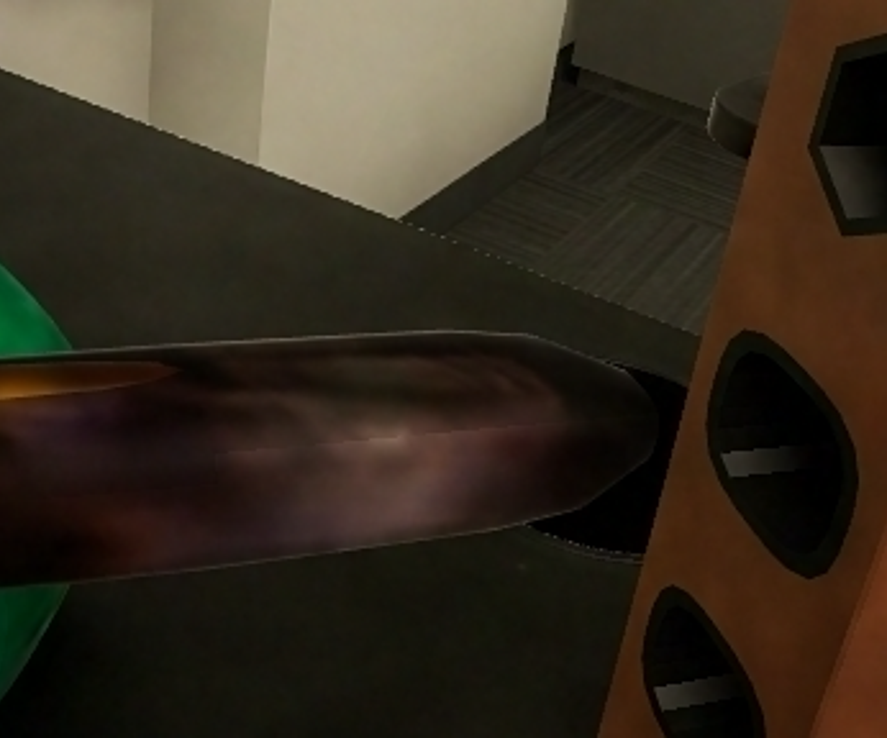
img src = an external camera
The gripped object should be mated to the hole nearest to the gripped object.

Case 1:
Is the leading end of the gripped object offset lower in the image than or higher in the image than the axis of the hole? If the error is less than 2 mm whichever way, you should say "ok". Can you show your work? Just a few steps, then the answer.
Leading end at (631, 415), hole at (776, 451)
Gap along the axis ≈ 16.3 mm
Pushed straight in, it lands at (763, 403)
Its miss has a component of 48.4 px toward the top of the picture
Scale that way ≈ 9.18 px/mm
Offset = 48.4 / 9.18 = 5.3 mm
Answer: Higher

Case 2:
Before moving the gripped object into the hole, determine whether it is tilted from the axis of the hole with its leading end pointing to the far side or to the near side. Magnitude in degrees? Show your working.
If it were straight, the gripped object would be seen about 62° from end-on
It's seen about 58° from end-on
Its back end leans 62 - 58 = 4° to the near side, so its leading end points to the far side
Answer: Far side, 4°

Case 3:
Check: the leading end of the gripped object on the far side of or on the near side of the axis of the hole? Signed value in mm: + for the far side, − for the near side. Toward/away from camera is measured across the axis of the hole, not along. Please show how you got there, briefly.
Leading end at (631, 415), hole at (776, 451)
Gap along the axis ≈ 16.3 mm
Pushed straight in, it lands at (763, 403)
Its miss has a component of 8.0 px to the far side
Scale that way ≈ 5.0 px/mm
Offset = 8.0 / 5.0 = 1.6 mm
Answer: 1.6

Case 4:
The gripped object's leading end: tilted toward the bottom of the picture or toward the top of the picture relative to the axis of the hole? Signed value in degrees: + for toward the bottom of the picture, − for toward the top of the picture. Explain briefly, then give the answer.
Leading end at (631, 415)
50 mm back along its center line: (144, 446)
If it were straight, that would be at (136, 457)
The difference has a component of 9.4 px toward the top of the picture
At about 11.33 px/mm, that's 9.4 / 11.33 = 0.8 mm
Its back end leans asin(0.8 / 50) = 1° that way, so its leading end points toward the bottom of the picture
Answer: 1
